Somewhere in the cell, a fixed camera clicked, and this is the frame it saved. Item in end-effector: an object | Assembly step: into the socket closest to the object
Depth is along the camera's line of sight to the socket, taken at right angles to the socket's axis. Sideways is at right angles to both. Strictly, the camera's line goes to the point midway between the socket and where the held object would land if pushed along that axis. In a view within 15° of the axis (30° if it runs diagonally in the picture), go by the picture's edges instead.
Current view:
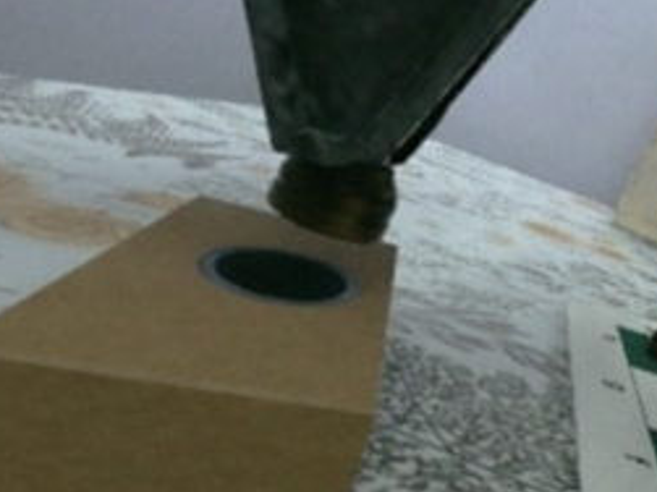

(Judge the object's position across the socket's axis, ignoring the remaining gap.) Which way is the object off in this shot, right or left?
It's off to the right.

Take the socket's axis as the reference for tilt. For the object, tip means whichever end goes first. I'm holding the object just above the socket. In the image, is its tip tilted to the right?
No

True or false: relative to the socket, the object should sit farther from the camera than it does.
True
